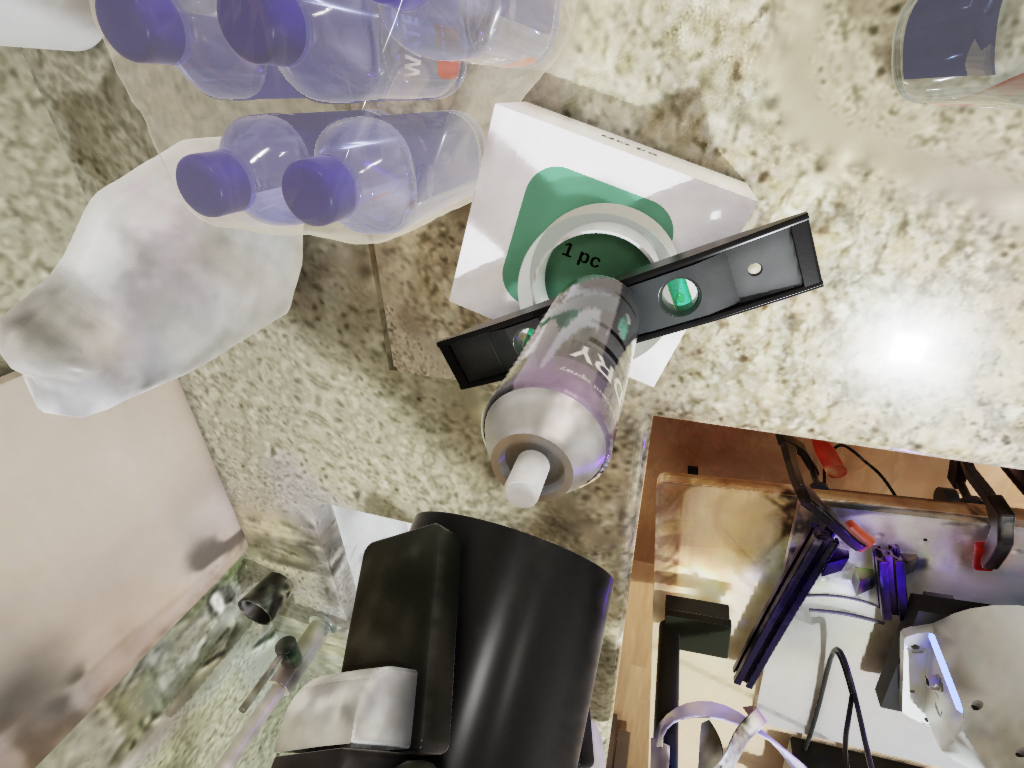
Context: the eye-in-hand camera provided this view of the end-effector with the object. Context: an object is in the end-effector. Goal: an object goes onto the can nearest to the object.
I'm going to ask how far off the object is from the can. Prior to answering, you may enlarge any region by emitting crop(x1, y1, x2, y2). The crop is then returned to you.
crop(360, 288, 840, 768)
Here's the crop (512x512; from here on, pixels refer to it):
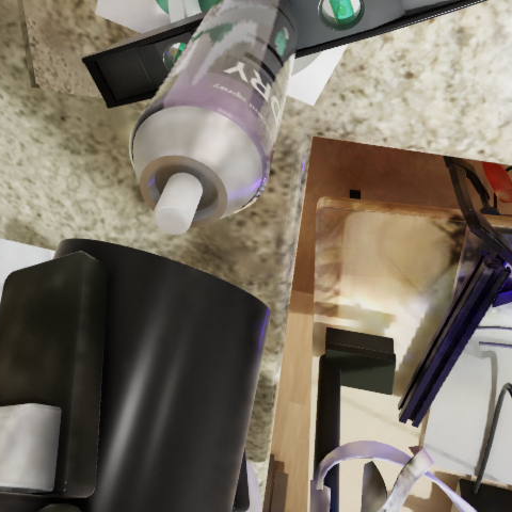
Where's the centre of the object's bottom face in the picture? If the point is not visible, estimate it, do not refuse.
(162, 280)
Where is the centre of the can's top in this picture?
(170, 221)
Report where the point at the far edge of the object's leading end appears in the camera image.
(150, 293)
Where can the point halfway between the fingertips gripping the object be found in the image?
(134, 297)
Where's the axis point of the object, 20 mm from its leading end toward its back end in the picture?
(134, 371)
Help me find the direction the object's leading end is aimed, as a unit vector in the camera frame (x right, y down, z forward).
[0.30, -0.83, 0.46]
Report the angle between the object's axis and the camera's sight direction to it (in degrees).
80
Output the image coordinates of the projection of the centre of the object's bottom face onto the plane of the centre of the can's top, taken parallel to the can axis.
(197, 190)
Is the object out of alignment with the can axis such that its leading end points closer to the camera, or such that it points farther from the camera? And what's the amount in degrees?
29° closer
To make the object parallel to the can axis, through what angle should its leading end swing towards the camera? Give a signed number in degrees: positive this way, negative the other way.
-29
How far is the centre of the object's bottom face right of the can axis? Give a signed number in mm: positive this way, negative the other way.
4
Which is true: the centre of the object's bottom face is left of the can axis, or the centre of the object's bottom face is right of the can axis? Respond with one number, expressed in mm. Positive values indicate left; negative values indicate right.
-4
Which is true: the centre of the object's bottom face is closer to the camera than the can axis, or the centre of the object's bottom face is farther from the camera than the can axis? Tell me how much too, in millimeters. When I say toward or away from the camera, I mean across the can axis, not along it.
16 mm closer
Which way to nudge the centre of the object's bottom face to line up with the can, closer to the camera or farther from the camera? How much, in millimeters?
16 mm farther
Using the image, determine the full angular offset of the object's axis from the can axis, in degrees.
29
